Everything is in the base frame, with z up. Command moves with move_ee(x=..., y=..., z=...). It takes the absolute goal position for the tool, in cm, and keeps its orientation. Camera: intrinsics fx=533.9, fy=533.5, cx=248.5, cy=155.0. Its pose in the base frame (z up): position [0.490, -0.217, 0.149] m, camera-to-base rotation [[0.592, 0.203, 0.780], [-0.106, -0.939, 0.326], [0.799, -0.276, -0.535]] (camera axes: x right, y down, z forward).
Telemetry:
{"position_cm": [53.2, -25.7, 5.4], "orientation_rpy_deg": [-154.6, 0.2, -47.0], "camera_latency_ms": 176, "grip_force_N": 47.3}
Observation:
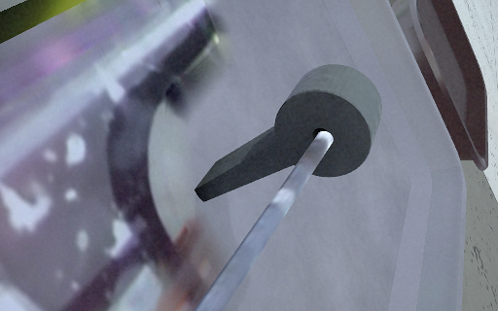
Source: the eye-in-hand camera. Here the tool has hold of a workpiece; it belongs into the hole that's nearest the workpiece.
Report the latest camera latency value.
176 ms

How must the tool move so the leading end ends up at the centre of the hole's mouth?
move_ee(x=54.6, y=-25.0, z=4.5)

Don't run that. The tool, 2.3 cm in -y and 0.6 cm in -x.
move_ee(x=52.6, y=-28.0, z=5.4)
